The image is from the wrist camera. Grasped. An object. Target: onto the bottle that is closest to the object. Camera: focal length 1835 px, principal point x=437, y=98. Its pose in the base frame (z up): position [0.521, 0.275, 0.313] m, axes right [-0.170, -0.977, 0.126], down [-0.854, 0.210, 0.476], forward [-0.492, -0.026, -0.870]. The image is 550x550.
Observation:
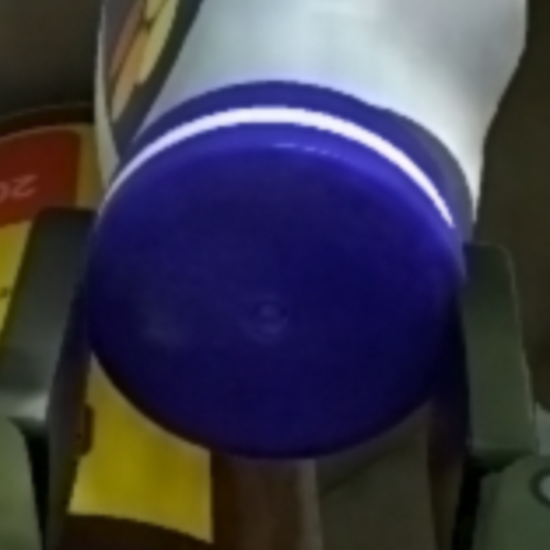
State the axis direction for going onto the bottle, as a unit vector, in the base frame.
[0.00, 0.00, -1.00]
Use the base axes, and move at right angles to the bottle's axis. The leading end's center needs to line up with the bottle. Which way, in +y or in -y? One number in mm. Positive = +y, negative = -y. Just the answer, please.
-6
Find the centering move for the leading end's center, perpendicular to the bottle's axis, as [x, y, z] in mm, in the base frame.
[-2.7, -5.6, 0.0]
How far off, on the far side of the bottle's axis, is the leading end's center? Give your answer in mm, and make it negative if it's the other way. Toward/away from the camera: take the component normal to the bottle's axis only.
-2
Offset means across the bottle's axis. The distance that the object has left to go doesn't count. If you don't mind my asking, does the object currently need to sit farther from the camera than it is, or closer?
farther
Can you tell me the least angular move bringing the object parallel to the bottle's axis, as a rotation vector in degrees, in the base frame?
[6, -3, 0]
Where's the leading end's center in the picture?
x=281, y=239
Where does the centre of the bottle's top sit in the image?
x=332, y=227
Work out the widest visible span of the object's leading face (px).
361 px
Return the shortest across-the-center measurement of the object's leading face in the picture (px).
304 px
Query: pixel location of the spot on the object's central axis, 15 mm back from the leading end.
x=272, y=314
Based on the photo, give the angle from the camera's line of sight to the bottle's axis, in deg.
33°
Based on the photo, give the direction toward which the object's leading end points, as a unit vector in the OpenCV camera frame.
[-0.01, -0.46, 0.89]
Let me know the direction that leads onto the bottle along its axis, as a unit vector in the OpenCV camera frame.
[-0.13, -0.48, 0.87]
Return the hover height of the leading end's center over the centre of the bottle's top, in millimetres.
4 mm
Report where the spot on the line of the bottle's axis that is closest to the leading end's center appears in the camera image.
x=335, y=248
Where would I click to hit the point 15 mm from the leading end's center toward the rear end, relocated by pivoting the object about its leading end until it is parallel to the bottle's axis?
x=289, y=317
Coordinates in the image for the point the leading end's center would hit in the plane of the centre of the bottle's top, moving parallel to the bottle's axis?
x=279, y=218
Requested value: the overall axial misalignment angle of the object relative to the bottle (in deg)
7°
